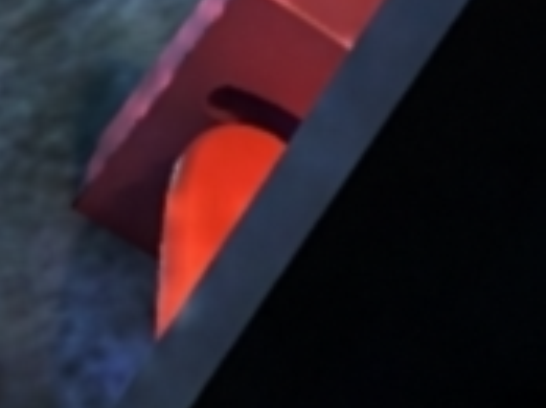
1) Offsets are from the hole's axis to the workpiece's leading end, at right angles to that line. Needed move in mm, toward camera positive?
2.2 mm

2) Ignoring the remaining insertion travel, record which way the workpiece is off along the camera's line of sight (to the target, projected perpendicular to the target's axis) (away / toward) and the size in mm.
Away, 2.2 mm

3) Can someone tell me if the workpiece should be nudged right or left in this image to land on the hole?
It should be nudged right.

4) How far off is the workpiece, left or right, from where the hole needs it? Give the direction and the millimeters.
1.8 mm left

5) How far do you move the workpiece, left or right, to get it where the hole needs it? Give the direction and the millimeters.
1.8 mm right

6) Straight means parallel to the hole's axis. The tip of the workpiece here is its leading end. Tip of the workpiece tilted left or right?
Left

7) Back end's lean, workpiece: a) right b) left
a

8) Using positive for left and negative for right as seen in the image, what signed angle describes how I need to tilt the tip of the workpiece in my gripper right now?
-5.2°
